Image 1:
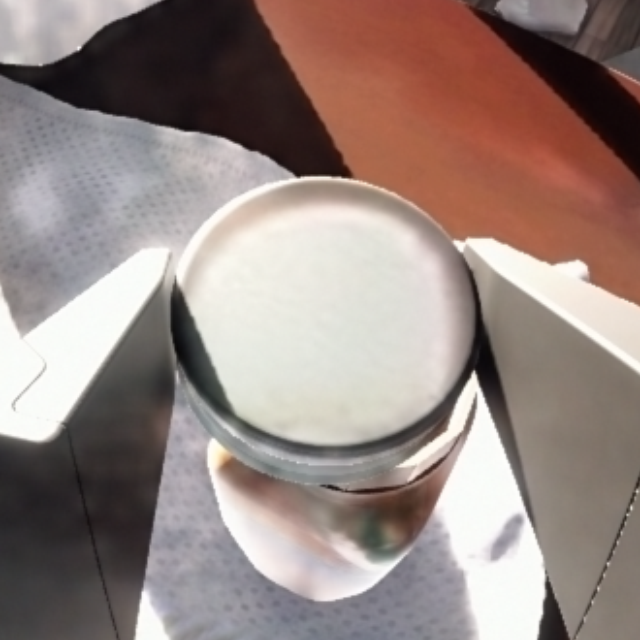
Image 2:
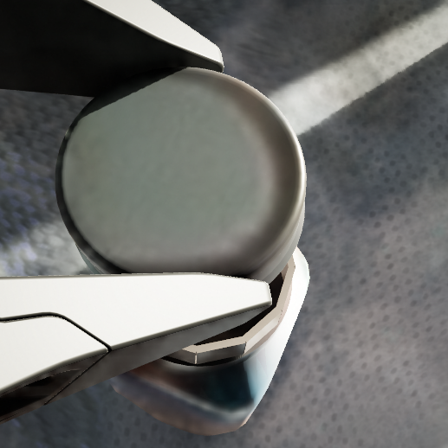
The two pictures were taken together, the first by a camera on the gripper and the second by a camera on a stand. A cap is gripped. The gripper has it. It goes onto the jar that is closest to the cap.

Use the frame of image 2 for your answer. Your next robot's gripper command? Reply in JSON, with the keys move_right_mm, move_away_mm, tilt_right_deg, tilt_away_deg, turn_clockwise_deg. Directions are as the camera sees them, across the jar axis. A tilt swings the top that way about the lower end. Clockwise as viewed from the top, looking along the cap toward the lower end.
{"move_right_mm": 2.3, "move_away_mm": -7.7, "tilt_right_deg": 5, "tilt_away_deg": 0, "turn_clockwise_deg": 0}
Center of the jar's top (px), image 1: (367, 362)
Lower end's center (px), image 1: (321, 343)
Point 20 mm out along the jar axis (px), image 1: (387, 292)
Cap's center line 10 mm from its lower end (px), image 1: (327, 312)
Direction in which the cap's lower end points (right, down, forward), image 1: [-0.01, 0.47, 0.88]
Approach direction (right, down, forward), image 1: [-0.01, 0.54, 0.84]
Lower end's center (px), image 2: (188, 205)
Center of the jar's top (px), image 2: (201, 261)
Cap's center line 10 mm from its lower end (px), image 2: (183, 180)
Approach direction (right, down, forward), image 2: [-0.19, 0.27, 0.94]
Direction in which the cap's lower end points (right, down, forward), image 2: [-0.10, 0.27, 0.96]
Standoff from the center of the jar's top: 8.3 mm
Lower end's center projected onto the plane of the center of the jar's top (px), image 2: (189, 223)
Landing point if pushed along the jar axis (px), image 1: (316, 369)
